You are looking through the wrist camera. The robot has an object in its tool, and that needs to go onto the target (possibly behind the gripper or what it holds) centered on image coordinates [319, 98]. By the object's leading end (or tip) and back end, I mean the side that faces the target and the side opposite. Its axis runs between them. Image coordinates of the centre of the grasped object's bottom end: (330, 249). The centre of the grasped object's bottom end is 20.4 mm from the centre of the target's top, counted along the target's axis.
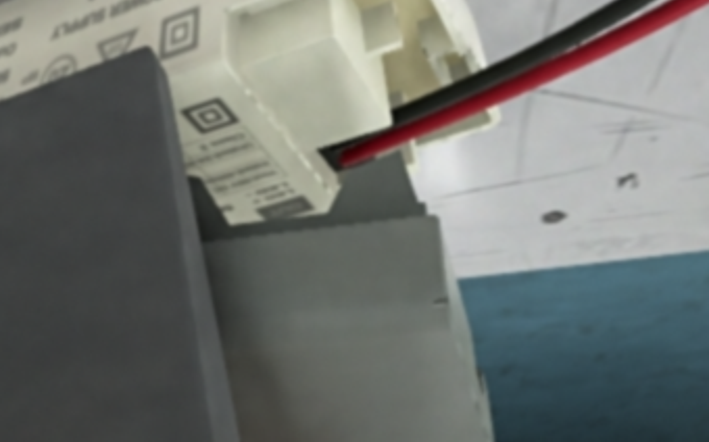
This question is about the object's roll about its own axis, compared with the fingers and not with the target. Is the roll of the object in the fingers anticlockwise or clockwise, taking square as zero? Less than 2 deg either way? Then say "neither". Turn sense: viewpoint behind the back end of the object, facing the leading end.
neither
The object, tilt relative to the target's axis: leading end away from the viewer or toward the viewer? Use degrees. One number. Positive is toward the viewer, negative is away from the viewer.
0.2
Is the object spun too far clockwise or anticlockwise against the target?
clockwise
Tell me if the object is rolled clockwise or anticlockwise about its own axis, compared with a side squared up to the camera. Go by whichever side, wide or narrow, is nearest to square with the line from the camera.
anticlockwise
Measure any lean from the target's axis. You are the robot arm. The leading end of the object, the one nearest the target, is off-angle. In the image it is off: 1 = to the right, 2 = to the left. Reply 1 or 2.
1
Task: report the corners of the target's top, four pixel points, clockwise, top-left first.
(236, 69), (334, 34), (395, 125), (307, 153)
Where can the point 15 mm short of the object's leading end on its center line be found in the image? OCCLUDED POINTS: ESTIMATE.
(332, 392)
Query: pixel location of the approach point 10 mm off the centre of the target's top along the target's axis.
(325, 165)
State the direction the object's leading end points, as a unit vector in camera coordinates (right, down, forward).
[0.01, -0.71, 0.70]
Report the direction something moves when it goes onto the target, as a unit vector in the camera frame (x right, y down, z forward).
[-0.06, -0.71, 0.70]
